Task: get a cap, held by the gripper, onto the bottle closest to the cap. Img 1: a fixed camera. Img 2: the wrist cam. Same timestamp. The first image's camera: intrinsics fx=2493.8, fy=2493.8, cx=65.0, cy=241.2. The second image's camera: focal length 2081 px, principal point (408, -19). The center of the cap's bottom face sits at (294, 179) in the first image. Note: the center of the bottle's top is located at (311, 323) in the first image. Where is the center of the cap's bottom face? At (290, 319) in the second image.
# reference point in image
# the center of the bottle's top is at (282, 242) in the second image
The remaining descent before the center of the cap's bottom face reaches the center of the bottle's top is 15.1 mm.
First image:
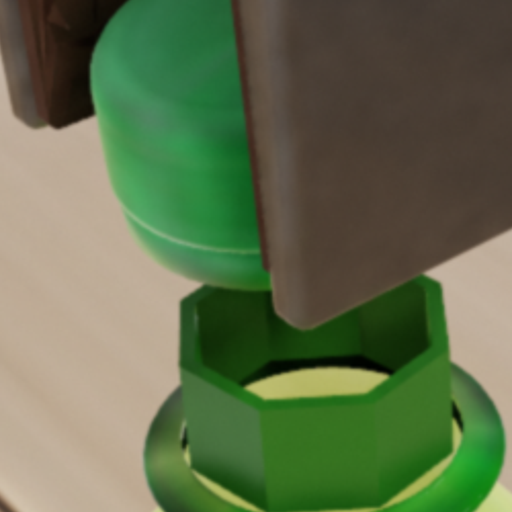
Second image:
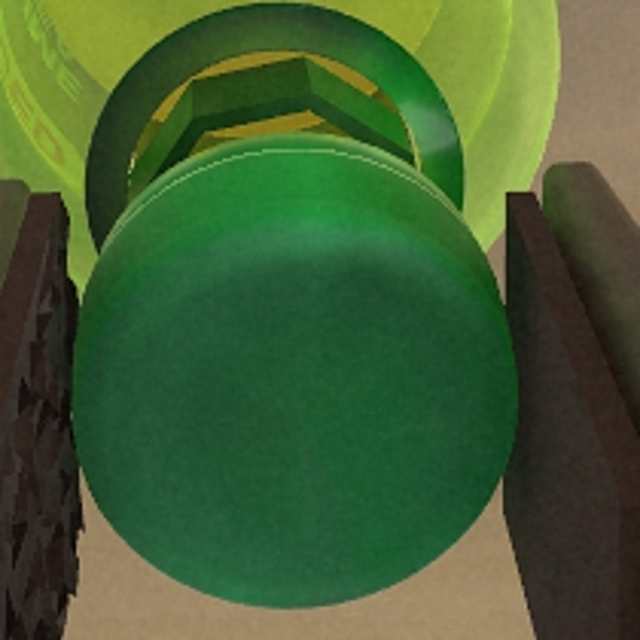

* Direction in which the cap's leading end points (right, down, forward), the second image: [-0.09, -0.31, 0.95]

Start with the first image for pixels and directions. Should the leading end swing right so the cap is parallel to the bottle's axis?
No

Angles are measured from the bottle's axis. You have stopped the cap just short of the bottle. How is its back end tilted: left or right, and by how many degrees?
Left, 5°
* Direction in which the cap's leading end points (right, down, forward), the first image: [0.21, 0.78, 0.59]
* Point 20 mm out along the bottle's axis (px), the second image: (294, 340)
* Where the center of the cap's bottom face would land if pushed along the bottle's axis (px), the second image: (281, 247)
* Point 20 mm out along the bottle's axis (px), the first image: (295, 128)
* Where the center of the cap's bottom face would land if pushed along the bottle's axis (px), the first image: (307, 324)
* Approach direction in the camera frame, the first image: [0.12, 0.82, 0.56]
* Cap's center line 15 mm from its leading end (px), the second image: (298, 426)

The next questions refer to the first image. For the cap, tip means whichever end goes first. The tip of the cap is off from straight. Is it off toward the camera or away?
away

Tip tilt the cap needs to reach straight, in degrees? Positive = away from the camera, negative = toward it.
-2°

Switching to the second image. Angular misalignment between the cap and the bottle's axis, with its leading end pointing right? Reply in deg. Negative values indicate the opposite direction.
+1

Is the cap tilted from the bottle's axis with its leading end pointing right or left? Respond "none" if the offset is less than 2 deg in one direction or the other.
none
